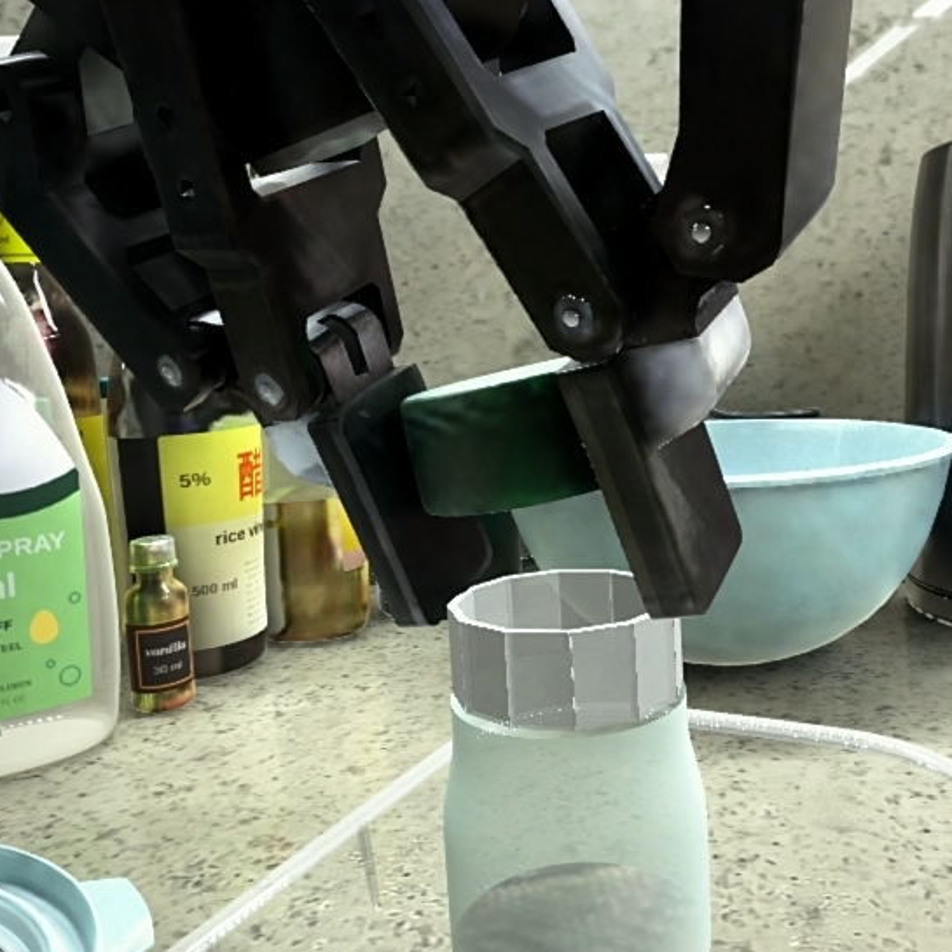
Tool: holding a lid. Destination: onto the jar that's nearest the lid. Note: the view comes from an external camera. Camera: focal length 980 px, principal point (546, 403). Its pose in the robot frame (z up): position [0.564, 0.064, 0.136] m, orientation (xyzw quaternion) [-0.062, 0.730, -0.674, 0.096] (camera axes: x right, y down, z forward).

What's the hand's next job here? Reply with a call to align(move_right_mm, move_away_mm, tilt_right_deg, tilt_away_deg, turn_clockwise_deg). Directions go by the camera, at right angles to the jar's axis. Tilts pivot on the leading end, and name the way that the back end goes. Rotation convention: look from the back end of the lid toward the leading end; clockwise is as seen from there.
align(0.3, 0.1, 10, 1, 0)

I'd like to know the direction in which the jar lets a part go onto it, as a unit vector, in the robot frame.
[0.00, 0.00, -1.00]

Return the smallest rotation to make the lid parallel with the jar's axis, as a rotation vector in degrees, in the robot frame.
[3, -10, 0]
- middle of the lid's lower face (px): (554, 478)
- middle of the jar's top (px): (563, 597)
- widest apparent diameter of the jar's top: 229 px
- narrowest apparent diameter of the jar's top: 63 px
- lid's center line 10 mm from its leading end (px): (539, 416)
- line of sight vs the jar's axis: 75°
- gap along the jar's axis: 19 mm
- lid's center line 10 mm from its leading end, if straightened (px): (550, 414)
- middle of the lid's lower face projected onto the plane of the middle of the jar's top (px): (561, 597)
